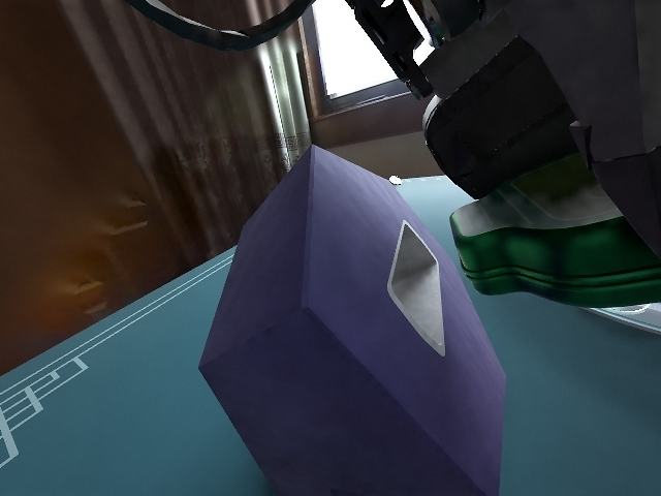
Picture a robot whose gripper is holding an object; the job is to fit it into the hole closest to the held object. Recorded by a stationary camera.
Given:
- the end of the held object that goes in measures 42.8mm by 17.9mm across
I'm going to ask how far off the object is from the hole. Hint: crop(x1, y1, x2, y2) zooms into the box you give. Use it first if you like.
crop(350, 80, 650, 380)
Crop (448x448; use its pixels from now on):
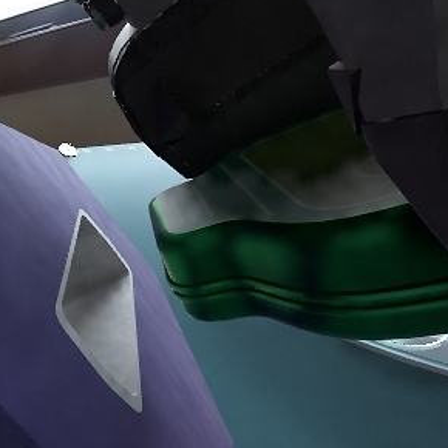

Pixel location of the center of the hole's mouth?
[103, 285]

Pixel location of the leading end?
[160, 257]

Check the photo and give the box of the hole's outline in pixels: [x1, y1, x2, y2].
[59, 211, 138, 407]

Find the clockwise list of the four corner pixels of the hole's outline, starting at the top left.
[82, 211], [129, 269], [138, 407], [59, 315]

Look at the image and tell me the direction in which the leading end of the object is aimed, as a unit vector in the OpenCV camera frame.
[-0.79, 0.32, 0.52]

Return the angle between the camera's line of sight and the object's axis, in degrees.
86.0

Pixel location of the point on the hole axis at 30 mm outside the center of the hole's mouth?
[263, 208]

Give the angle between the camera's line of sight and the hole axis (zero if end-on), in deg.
71.3

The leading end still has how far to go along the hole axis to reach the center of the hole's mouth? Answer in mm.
12.7 mm

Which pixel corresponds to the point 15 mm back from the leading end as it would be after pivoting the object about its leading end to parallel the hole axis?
[247, 215]

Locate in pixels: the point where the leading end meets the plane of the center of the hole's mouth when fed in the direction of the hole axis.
[102, 285]

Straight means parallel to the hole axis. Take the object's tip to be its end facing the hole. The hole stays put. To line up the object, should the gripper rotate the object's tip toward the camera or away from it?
Rotate the tip 5.6° away from the camera.

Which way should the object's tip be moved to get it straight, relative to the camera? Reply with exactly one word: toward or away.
away

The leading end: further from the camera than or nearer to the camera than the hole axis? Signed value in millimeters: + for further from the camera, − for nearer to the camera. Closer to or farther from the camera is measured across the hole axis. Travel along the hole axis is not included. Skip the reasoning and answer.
-0.9

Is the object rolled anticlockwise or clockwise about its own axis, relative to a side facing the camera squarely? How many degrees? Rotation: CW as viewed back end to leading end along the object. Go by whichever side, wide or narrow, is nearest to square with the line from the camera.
30.1° anticlockwise
